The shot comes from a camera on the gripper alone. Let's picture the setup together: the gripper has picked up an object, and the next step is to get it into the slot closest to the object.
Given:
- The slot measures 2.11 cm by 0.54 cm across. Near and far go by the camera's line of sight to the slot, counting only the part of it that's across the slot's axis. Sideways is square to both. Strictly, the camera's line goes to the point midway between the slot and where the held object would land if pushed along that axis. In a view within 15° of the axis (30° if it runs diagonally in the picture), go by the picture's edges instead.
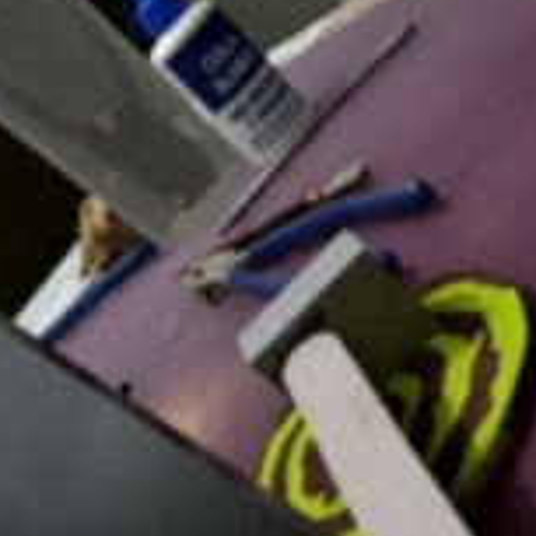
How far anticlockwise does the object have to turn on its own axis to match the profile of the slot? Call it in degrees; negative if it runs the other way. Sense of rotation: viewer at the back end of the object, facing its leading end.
4.9

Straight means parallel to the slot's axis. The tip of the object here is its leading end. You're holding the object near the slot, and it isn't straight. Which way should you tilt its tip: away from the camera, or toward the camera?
away

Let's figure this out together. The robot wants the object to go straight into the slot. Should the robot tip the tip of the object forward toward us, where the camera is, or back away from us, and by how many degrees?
Back away from us, 7.2 degrees.
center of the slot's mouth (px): [300, 338]
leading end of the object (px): [305, 347]
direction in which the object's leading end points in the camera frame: [-0.32, -0.41, 0.86]
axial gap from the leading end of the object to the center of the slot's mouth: 2 mm
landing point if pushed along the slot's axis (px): [303, 345]
